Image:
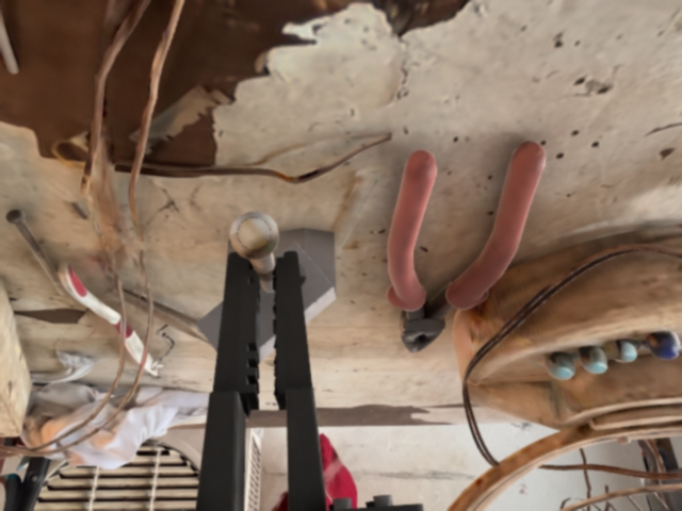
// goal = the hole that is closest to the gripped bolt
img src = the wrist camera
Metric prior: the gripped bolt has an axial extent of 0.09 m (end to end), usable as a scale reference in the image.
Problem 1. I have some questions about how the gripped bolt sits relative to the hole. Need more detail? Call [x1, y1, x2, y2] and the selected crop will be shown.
[220, 240, 330, 350]
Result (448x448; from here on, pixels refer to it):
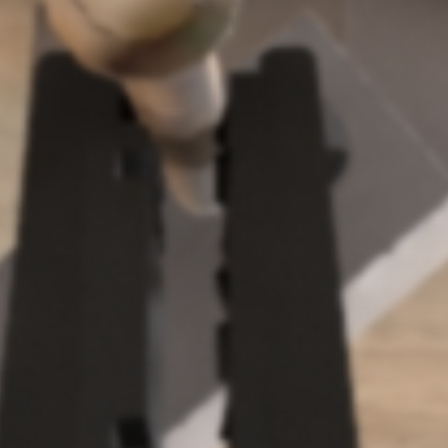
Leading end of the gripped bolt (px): [206, 185]
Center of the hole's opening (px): [291, 145]
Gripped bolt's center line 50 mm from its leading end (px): [180, 102]
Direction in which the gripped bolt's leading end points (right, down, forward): [-0.10, 0.16, 0.98]
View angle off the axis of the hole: 11 deg

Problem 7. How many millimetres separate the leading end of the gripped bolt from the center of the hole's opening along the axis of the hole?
Unclear from nearly end-on: probably 0 to 16 mm. A side view would settle it.
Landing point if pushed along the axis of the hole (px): [218, 196]
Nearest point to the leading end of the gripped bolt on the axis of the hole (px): [282, 132]
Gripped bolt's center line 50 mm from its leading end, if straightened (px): [94, 82]

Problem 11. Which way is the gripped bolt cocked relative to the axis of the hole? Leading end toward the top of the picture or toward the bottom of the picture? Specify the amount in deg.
Up, 1 deg

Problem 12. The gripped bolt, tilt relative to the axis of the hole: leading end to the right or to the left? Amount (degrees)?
Left, 6 deg

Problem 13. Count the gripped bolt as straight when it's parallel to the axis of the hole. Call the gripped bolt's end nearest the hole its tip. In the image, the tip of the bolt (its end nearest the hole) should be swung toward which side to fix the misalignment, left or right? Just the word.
right

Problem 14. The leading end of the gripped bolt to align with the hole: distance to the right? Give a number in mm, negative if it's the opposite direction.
6.7

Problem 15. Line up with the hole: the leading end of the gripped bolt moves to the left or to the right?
Right

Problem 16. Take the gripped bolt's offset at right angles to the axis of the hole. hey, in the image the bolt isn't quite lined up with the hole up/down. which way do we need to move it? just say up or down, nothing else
up

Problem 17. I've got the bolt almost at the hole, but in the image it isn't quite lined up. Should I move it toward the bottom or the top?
top
